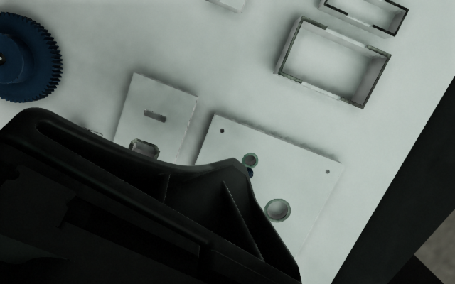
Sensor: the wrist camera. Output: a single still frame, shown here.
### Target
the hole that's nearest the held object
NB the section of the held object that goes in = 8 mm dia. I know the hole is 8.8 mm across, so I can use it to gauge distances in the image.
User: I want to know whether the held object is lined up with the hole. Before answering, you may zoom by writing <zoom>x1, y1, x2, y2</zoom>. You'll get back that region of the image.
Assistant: <zoom>200, 120, 300, 220</zoom>
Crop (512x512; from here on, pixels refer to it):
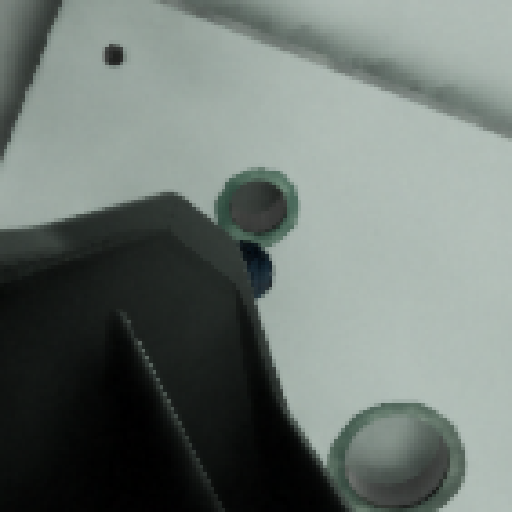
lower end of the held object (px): (246, 270)
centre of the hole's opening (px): (258, 207)
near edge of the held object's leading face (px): (243, 239)
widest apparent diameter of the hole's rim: 58 px
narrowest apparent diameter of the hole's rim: 54 px
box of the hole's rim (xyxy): [229, 179, 287, 234]
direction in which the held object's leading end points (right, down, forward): [0.50, -0.02, 0.87]
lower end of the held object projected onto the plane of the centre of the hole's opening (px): (231, 194)

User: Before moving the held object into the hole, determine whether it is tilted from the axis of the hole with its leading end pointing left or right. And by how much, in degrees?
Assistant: Can't tell exactly from this view: somewhere between 1° left and 49° right. I'd look again from closer, or from another side.

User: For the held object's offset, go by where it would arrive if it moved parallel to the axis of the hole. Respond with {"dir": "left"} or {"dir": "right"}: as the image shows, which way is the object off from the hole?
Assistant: {"dir": "left"}

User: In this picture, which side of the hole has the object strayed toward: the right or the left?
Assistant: It has strayed toward the left.

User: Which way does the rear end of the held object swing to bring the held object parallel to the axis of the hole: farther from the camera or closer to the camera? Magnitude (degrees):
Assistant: Can't tell exactly from this view: probably between 20° closer and 30° farther. I'd look again from closer, or from another side.

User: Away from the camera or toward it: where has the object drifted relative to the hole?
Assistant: Toward it

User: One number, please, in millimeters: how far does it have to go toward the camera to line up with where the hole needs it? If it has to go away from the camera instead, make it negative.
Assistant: -2.9 mm
